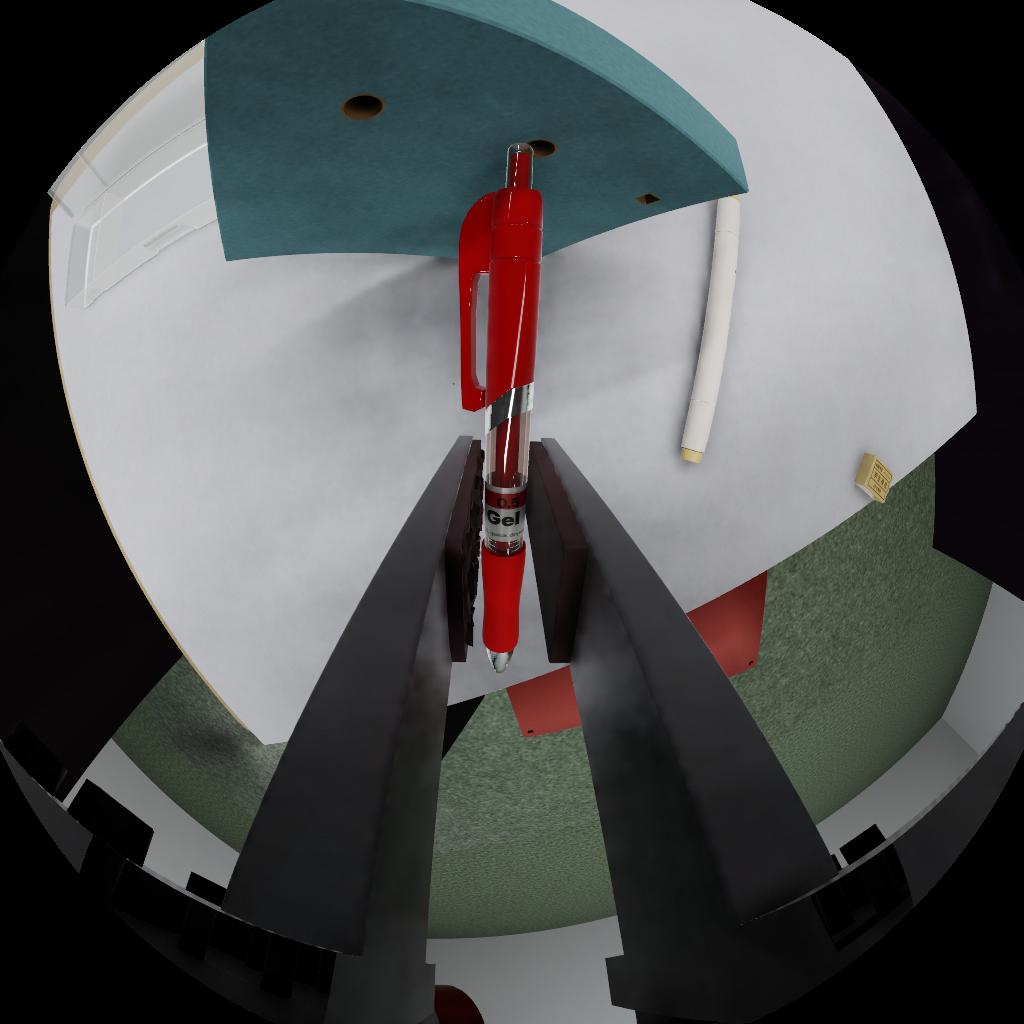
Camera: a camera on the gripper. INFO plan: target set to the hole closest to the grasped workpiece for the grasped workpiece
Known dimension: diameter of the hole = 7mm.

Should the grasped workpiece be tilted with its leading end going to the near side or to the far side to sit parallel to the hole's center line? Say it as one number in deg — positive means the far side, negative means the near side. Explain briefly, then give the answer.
If it were straight, the grasped workpiece would be seen about 53° from end-on
It's seen about 66° from end-on
Its tail end leans 66 - 53 = 13° to the far side, so its leading end points to the near side
Answer: 13

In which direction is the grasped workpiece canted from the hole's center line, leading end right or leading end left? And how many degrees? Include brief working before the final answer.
Leading end at (520, 145)
50 mm back along its center line: (511, 363)
If it were straight, that would be at (534, 365)
The difference has a component of 26.2 px left
At about 4.96 px/mm, that's 26.2 / 4.96 = 5.3 mm
Its tail end leans asin(5.3 / 50) = 6° that way, so its leading end points right
Answer: Right, 6°

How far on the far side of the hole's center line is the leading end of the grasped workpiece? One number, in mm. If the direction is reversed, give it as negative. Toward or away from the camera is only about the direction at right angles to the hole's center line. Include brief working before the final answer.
Leading end at (520, 145), hole at (538, 148)
Gap along the axis ≈ 1.6 mm
Pushed straight in, it lands at (520, 140)
Its miss has a component of 9.7 px to the near side
Scale that way ≈ 2.44 px/mm
Offset = 9.7 / 2.44 = 4.0 mm
Answer: -4.0
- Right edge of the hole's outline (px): (555, 148)
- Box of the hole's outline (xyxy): [522, 140, 555, 156]
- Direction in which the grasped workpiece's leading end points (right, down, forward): [0.04, -0.87, -0.50]
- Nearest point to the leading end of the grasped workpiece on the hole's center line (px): (539, 153)
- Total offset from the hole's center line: 5.5 mm
